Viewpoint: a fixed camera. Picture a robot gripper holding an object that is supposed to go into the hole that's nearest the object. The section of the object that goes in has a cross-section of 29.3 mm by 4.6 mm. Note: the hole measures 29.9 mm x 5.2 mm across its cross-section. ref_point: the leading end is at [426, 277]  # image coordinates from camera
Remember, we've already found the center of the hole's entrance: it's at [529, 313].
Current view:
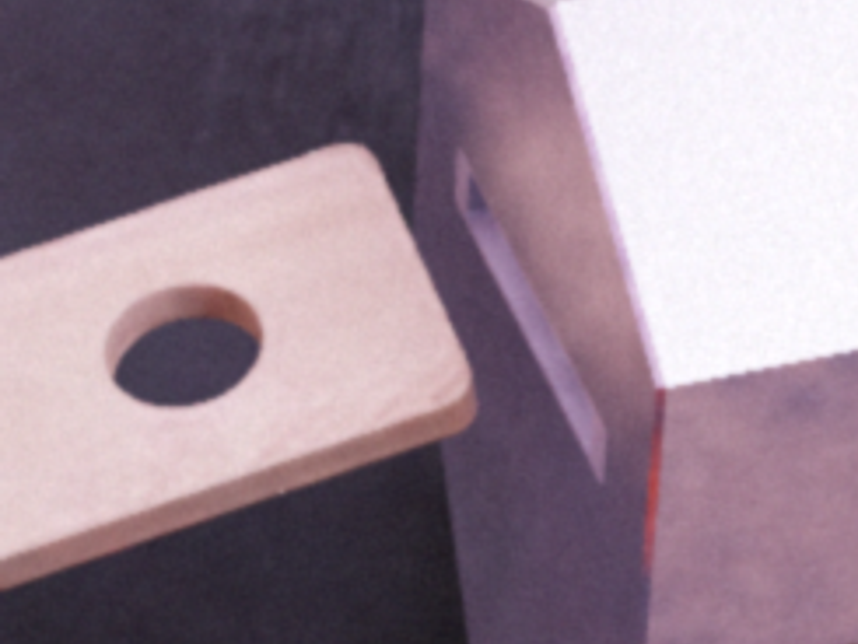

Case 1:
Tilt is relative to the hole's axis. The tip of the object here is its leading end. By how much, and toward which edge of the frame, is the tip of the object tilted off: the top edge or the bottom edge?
8.0° toward the top edge

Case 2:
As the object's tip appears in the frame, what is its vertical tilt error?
Tip tilted up

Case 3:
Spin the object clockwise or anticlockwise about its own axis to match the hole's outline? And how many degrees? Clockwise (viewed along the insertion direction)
Anticlockwise, 5.2 degrees

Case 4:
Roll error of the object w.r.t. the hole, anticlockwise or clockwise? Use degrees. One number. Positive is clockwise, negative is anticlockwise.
5.2

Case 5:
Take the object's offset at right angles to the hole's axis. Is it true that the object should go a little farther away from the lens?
No

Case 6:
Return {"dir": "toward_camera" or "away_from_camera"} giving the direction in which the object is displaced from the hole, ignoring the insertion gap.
{"dir": "away_from_camera"}

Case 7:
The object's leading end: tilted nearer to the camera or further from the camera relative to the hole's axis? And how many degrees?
Nearer, 8.7 degrees

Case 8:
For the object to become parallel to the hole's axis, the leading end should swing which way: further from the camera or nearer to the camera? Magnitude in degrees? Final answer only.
Further, 8.7 degrees

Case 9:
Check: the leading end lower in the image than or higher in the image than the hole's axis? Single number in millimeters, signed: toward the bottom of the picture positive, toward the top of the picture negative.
-4.4

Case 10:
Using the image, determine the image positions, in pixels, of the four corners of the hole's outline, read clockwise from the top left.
[469, 170], [594, 411], [590, 460], [466, 218]

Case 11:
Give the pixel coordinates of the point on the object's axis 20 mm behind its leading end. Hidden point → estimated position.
[188, 359]

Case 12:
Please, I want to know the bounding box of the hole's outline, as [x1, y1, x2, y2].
[466, 170, 594, 460]

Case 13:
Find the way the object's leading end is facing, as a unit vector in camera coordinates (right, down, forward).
[0.93, -0.32, 0.19]

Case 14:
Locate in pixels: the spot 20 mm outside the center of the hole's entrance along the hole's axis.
[287, 360]

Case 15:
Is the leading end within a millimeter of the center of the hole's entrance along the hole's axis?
No

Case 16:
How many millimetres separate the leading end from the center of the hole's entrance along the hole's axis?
6.0 mm

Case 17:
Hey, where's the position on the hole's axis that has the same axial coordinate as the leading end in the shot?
[456, 327]

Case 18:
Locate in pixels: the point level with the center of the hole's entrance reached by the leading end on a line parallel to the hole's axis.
[498, 263]
